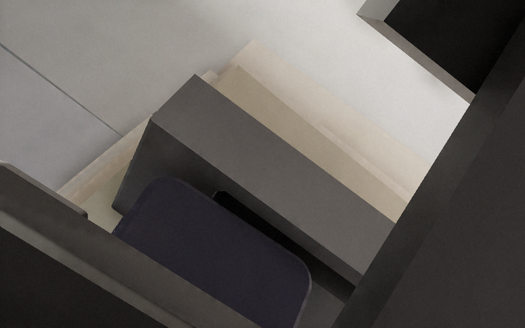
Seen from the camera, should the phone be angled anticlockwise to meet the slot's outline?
Yes
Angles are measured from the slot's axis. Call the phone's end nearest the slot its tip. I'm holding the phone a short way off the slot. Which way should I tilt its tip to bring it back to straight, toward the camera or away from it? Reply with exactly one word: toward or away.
away
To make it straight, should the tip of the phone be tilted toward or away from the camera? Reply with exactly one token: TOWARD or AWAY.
AWAY
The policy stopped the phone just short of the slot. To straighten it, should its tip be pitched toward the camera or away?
Its tip should be pitched away from the camera.
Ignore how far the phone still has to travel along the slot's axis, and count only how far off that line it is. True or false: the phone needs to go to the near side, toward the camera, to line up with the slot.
False
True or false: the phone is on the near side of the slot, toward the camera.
True
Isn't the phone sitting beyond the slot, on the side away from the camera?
No
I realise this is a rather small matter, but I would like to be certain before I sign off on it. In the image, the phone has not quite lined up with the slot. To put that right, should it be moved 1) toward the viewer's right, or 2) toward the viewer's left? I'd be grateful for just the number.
1
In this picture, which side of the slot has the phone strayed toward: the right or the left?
It has strayed toward the left.
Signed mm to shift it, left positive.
-22.7 mm
